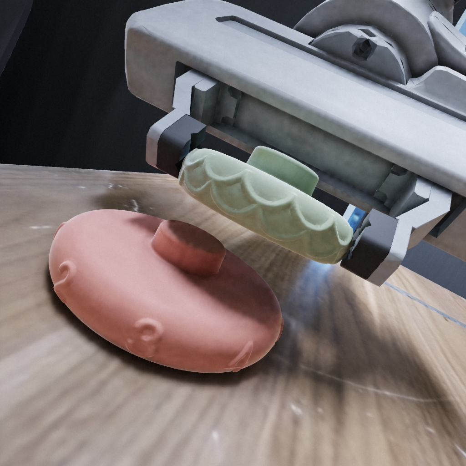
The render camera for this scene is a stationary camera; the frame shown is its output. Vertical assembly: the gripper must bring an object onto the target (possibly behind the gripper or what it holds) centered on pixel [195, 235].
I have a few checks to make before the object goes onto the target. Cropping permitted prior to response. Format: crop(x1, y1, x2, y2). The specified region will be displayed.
crop(70, 100, 330, 360)
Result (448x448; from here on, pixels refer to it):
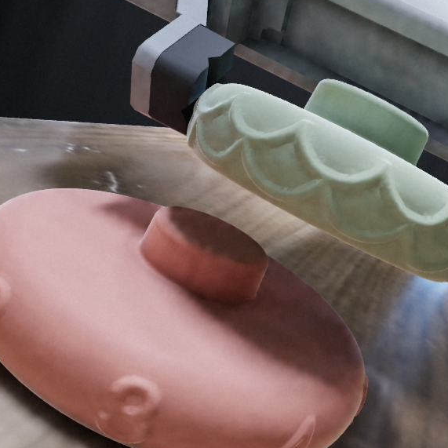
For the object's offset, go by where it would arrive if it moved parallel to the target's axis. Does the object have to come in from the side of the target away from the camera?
Yes
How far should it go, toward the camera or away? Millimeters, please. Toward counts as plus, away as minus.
+6.4 mm
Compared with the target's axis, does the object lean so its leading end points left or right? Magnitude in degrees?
Left, 0.9°
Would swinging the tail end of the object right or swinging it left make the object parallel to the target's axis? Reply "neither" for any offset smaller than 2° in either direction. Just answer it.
neither
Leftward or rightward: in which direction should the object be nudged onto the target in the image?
Leftward
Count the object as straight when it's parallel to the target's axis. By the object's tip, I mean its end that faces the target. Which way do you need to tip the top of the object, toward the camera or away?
toward
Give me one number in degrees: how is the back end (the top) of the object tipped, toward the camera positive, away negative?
-8.1°
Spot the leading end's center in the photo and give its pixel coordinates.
(317, 218)
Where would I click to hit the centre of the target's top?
(215, 232)
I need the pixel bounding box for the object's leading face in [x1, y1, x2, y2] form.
[188, 152, 447, 290]
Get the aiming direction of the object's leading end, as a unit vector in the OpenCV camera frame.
[-0.46, 0.88, 0.10]
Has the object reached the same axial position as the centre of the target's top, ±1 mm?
No
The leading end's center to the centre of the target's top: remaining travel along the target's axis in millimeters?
11.1 mm
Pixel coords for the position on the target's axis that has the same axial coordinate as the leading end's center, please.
(238, 186)
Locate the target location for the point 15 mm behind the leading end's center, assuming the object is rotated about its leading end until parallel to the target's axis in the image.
(349, 155)
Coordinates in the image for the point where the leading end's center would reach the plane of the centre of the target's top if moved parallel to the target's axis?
(294, 262)
